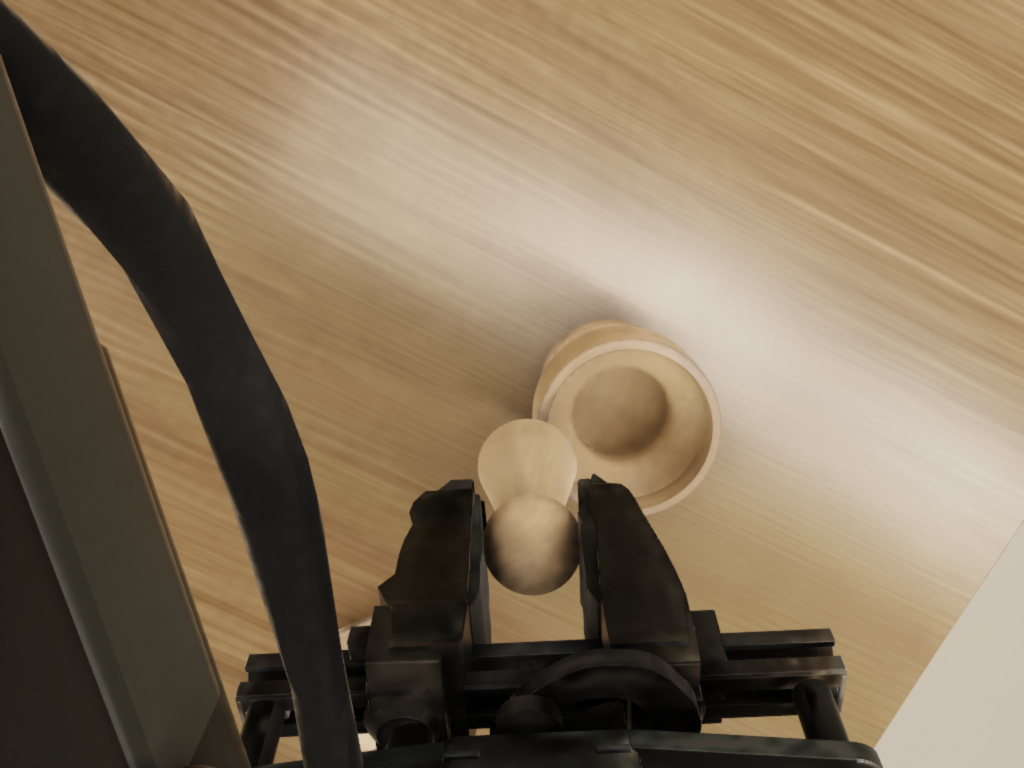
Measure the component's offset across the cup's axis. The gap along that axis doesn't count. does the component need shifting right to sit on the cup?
yes
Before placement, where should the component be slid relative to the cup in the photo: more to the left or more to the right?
It should be slid more to the right.
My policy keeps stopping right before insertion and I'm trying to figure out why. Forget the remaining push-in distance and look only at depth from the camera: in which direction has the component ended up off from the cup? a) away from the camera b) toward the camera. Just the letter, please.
a
